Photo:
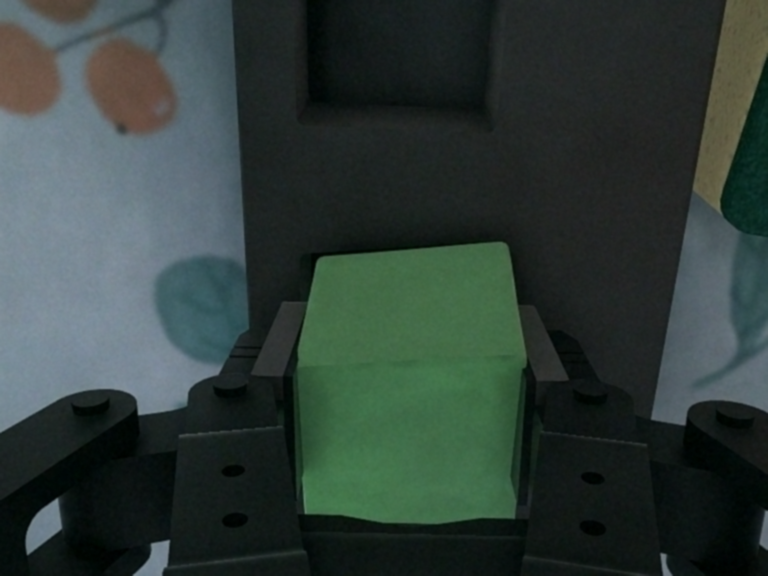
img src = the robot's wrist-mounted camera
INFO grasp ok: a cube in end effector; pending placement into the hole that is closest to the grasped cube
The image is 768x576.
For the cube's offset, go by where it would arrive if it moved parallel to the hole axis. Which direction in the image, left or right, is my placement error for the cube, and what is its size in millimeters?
Right, 4.0 mm

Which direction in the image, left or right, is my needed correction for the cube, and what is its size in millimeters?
Left, 4.0 mm

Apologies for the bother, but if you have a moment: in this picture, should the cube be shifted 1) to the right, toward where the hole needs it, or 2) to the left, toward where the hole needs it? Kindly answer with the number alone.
2

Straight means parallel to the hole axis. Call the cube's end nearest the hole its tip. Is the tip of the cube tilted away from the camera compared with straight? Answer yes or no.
no

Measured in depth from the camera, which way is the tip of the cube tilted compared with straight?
Toward the camera

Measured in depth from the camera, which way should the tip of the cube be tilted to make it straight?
Away from the camera

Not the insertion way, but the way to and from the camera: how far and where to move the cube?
2.5 mm farther from the camera

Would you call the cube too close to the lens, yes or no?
Yes

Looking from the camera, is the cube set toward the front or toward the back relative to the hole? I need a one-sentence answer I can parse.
It is set toward the front.
